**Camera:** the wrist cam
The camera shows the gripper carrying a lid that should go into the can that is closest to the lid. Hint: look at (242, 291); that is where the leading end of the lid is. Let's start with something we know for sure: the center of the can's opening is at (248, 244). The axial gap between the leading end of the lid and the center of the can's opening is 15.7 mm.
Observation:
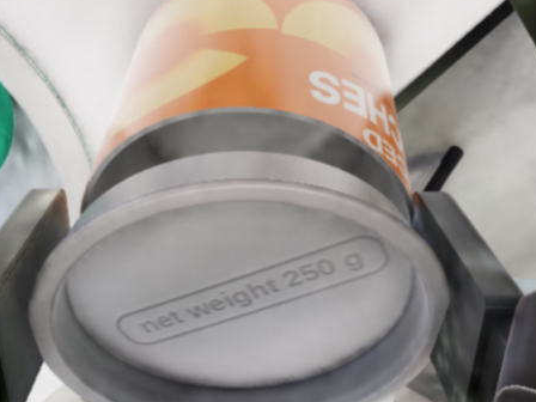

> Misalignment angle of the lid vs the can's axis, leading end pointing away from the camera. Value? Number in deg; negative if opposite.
0

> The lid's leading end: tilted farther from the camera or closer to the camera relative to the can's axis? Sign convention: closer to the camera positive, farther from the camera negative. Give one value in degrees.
0

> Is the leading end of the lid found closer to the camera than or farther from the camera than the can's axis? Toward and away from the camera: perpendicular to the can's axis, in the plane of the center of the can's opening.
Closer

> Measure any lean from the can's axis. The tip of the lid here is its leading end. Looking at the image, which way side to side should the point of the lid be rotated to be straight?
Right

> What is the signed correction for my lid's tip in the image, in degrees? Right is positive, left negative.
5°

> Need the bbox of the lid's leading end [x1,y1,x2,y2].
[59, 151, 420, 386]

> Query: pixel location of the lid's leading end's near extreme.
(252, 151)

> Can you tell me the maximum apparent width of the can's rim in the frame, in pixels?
325

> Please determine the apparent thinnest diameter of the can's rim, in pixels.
226

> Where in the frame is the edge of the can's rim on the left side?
(86, 232)

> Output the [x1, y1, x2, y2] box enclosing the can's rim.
[86, 112, 410, 339]

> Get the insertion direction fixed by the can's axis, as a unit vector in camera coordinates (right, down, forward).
[0.04, -0.69, 0.72]

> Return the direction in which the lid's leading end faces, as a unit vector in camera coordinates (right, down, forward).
[-0.04, -0.69, 0.72]

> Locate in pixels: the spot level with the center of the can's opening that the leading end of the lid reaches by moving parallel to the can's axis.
(247, 226)
